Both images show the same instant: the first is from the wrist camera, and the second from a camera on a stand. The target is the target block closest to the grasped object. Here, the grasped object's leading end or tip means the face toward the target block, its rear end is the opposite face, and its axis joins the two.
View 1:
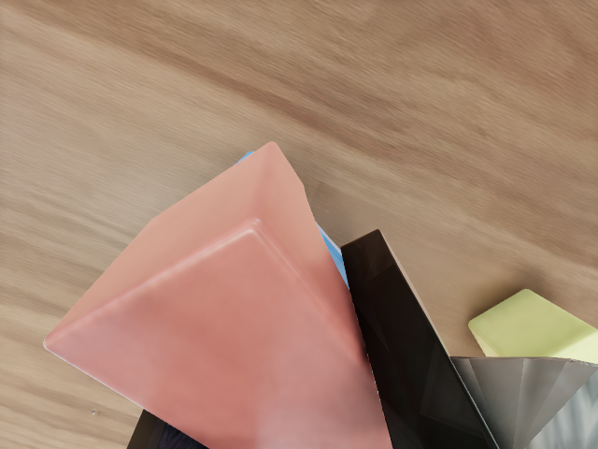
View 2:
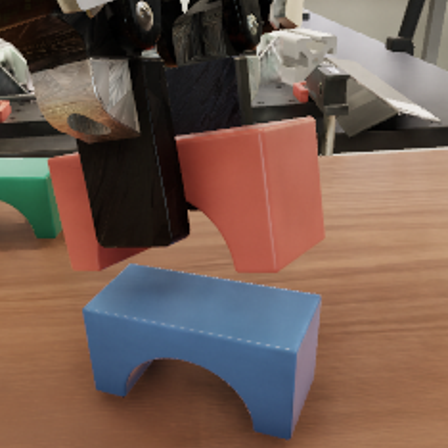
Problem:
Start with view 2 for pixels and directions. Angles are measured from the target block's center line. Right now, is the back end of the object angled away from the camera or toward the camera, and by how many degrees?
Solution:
Away from the camera, 14 degrees
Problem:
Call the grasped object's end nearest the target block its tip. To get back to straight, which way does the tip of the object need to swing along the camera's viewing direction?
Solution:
Away from the camera
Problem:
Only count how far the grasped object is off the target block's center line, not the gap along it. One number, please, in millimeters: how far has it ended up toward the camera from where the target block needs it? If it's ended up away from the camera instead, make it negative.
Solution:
+2.8 mm
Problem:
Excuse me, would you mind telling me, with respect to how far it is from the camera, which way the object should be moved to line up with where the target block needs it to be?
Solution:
Farther from the camera
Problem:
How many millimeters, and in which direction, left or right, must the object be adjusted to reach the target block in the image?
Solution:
1.4 mm, right
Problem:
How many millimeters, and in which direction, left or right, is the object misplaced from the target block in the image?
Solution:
1.4 mm, left
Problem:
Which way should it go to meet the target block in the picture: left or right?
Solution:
Right
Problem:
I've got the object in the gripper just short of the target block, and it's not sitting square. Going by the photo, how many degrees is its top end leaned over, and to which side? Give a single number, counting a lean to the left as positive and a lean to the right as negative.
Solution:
6°
